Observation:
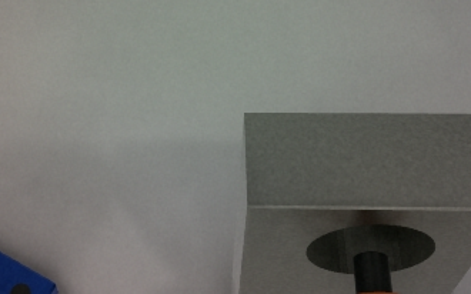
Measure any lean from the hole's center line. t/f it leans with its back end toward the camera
false
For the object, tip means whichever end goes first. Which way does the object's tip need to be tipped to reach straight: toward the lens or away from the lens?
Away from the lens, by 2.4°.
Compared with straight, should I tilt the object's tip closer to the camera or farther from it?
Farther from the camera.
